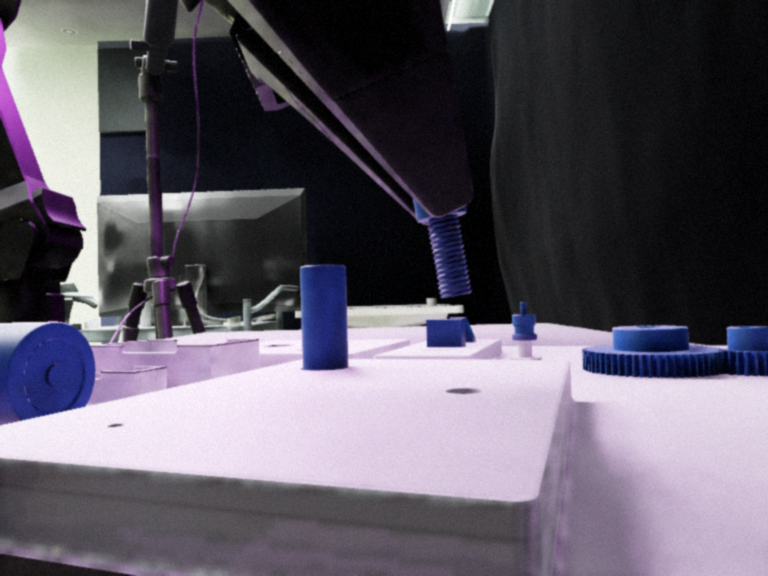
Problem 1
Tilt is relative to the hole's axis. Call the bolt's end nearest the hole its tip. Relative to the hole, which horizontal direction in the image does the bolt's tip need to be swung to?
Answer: Left

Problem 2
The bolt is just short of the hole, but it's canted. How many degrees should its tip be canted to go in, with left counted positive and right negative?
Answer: +8°

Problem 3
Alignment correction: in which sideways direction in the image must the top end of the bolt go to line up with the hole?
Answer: Right

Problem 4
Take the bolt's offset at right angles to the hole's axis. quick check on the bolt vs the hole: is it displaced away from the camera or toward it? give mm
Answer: away from the camera, 4.8 mm

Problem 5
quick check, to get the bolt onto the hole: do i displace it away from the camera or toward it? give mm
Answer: toward the camera, 4.8 mm

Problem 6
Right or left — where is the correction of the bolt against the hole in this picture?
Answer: Right

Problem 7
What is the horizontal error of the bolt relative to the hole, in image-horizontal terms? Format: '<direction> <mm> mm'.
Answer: left 1.2 mm
